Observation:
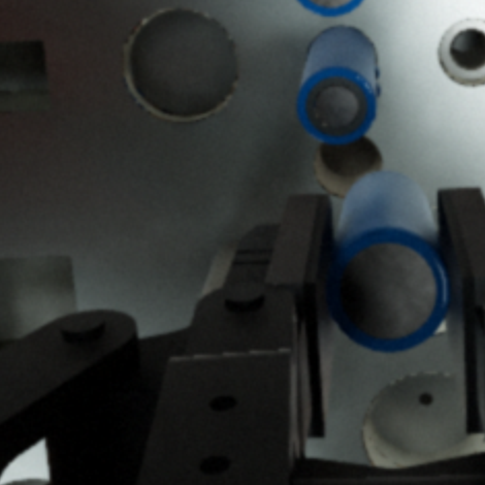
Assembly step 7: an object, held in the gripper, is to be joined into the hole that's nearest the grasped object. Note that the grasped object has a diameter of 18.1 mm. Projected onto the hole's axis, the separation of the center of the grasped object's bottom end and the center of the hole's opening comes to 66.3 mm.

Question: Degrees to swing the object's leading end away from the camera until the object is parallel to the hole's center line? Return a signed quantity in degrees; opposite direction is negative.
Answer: -11
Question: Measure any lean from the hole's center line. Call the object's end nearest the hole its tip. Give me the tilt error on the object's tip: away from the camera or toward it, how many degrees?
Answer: Away from the camera, 11°
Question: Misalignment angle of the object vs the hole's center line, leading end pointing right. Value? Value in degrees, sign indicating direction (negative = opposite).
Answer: 1
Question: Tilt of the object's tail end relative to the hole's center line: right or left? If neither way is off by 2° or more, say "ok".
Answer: ok
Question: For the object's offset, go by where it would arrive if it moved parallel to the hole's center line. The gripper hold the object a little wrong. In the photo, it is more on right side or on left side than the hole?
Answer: Right side
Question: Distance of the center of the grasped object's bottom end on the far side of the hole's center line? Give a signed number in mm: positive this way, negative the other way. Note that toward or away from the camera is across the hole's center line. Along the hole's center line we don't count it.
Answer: -11.4
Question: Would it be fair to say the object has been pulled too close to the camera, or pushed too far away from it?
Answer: pulled
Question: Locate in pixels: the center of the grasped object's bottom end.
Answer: (385, 213)
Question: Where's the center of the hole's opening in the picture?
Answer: (347, 165)
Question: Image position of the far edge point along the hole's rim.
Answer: (348, 197)
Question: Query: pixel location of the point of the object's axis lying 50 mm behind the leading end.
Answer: (387, 269)
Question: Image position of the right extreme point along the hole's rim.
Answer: (381, 164)
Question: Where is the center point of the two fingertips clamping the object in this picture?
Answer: (386, 264)
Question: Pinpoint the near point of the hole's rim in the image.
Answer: (347, 132)
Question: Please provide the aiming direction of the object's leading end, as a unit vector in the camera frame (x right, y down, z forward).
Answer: [0.05, 0.00, 1.00]
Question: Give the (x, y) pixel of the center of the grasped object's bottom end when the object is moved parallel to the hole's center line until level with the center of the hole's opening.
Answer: (379, 125)
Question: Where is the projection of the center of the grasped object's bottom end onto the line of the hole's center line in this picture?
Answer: (344, 264)
